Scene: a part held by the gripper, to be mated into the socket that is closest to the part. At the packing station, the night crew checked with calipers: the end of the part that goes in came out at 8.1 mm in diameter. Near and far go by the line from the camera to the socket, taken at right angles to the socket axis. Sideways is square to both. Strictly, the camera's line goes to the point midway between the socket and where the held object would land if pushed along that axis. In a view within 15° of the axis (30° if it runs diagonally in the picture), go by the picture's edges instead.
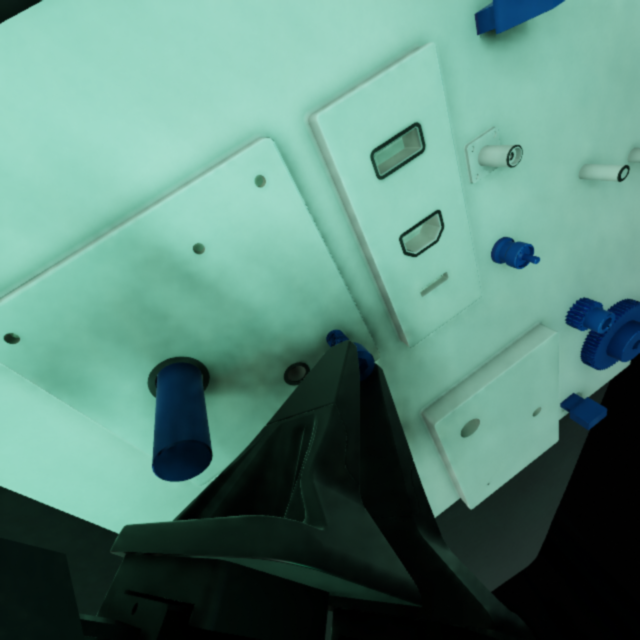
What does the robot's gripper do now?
Swing the part's back end 2° to the right and 11° further from the camera, pivoting on its leading end. Move the part 23 mm to the left and 8 mm further from the camera. Then guide it straight in.
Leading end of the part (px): (334, 337)
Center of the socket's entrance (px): (297, 374)
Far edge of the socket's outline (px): (301, 379)
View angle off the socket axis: 41°
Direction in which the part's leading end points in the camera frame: [-0.26, -0.32, 0.91]
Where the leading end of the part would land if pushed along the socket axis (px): (330, 333)
